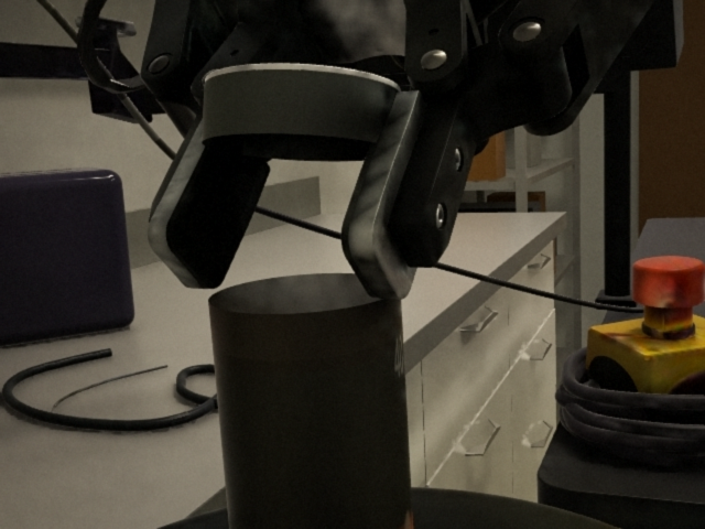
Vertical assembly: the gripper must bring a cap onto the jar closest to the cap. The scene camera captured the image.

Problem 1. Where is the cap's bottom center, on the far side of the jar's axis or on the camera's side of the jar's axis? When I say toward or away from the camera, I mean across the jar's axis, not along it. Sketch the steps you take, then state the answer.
Bottom at [300, 149], jar at [304, 290]
Gap along the axis ≈ 29.4 mm
Pushed straight on, it lands at [309, 288]
Its miss has a component of 2.1 px away from the camera
Scale that way ≈ 0.91 px/mm
Offset = 2.1 / 0.91 = 2.3 mm
Answer: far side

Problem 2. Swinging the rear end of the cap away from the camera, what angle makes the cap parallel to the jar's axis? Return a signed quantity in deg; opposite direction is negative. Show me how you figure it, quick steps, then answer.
If it were straight, the cap would be seen about 88° from end-on
It's seen about 98° from end-on
Its rear end leans 98 - 88 = 10° away from the camera, so its bottom points towards the camera
Answer: -10

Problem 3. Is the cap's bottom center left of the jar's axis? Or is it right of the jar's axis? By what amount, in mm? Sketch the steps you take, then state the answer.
Bottom at [300, 149], jar at [304, 290]
Gap along the axis ≈ 29.4 mm
Pushed straight on, it lands at [309, 288]
Its miss has a component of 4.8 px right
Scale that way ≈ 4.73 px/mm
Offset = 4.8 / 4.73 = 1.0 mm
Answer: right, 1.0 mm

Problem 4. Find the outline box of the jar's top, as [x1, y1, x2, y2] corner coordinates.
[207, 273, 400, 312]

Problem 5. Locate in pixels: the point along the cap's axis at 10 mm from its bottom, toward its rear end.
[302, 100]

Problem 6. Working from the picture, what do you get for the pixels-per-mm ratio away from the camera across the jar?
0.9

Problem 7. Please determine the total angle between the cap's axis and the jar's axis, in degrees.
11 deg
